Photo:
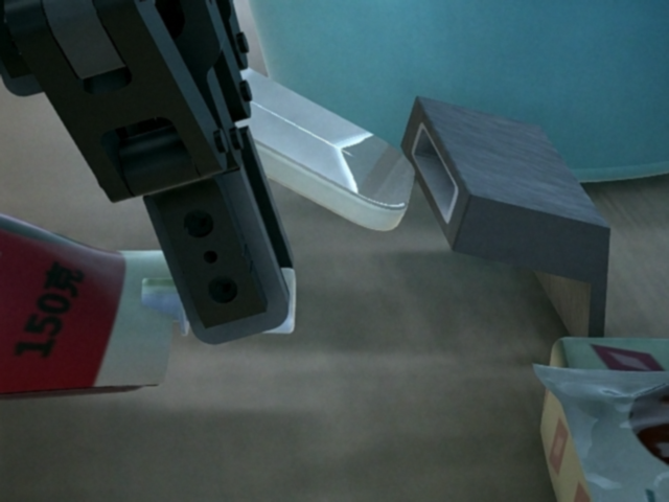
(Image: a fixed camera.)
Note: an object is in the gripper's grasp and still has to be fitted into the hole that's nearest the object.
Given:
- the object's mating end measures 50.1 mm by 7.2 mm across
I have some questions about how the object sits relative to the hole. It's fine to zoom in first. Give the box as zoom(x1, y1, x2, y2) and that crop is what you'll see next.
zoom(210, 70, 480, 340)
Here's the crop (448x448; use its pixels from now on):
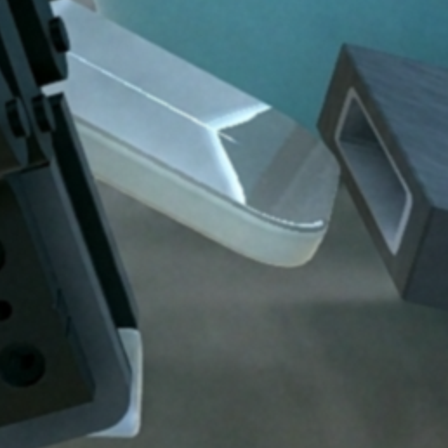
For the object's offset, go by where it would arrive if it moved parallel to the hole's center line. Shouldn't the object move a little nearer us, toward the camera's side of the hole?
No
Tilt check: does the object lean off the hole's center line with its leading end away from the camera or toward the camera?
Toward
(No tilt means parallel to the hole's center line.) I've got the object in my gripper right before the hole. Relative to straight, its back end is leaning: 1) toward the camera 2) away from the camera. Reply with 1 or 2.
2
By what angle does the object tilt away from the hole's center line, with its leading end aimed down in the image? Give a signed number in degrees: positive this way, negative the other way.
15
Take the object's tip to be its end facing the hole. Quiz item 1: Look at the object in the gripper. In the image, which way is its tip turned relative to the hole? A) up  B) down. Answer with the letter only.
B
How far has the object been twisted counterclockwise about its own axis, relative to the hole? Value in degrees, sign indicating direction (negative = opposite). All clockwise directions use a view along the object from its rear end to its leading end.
-5
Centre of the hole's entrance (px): (371, 167)
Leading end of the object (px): (327, 214)
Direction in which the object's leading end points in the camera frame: [0.88, 0.47, 0.08]
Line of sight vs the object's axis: 85°
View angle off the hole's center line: 75°
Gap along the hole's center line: 8 mm
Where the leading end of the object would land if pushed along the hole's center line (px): (371, 225)
